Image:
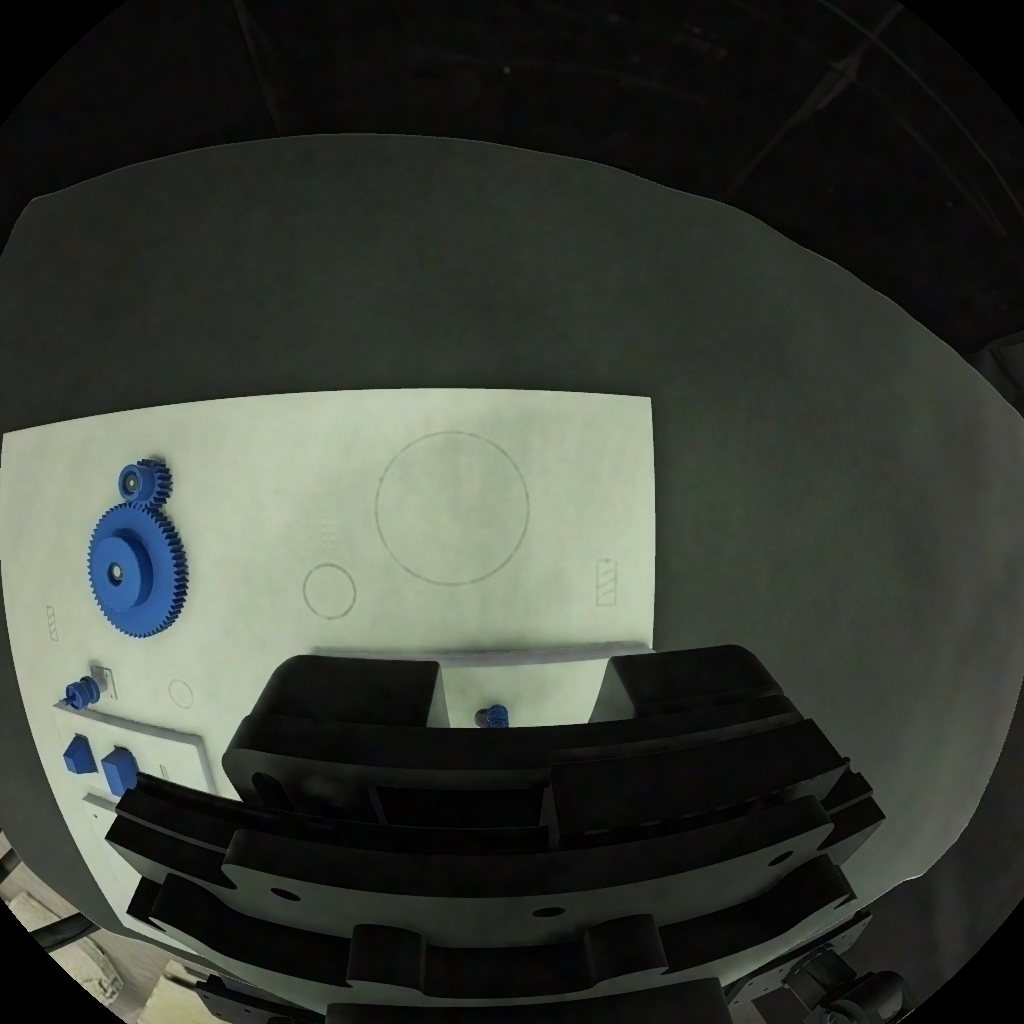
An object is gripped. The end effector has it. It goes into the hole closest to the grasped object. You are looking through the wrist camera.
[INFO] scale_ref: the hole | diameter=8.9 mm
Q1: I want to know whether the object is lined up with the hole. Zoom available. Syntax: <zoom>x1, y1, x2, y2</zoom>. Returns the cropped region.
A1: <zoom>450, 670, 550, 770</zoom>
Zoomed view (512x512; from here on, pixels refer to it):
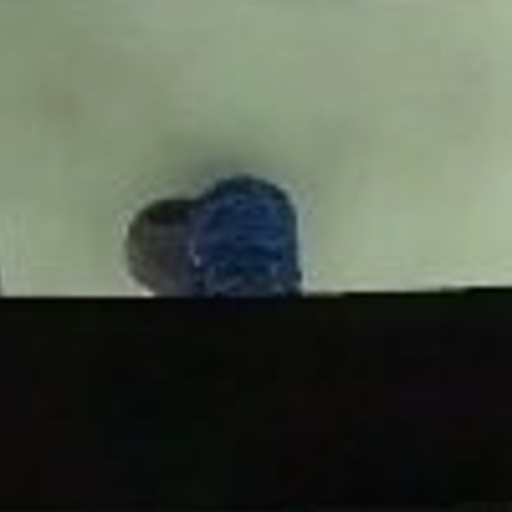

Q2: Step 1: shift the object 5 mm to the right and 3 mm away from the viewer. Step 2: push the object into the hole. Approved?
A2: Not yet. That move goes the wrong way. Tilt the object's tail end 5 degrees to the right and 5 degrees toward the viewer, pivoting on its leading end. Shift the object 5 mm to the left and 3 mm away from the viewer. Then slide it straight in.

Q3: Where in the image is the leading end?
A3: [241, 217]

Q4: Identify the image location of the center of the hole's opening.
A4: [180, 249]

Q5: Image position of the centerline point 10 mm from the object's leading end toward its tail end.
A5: [245, 285]

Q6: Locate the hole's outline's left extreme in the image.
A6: [124, 259]

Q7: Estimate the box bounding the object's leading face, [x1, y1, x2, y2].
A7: [188, 172, 295, 261]

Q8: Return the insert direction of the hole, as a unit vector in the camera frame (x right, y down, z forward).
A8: [-0.13, 0.01, 0.99]

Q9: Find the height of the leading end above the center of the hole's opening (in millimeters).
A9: 2

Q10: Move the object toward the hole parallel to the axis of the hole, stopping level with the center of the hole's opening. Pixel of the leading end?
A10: [240, 209]

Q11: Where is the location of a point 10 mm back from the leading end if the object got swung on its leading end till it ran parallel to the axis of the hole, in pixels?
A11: [255, 273]
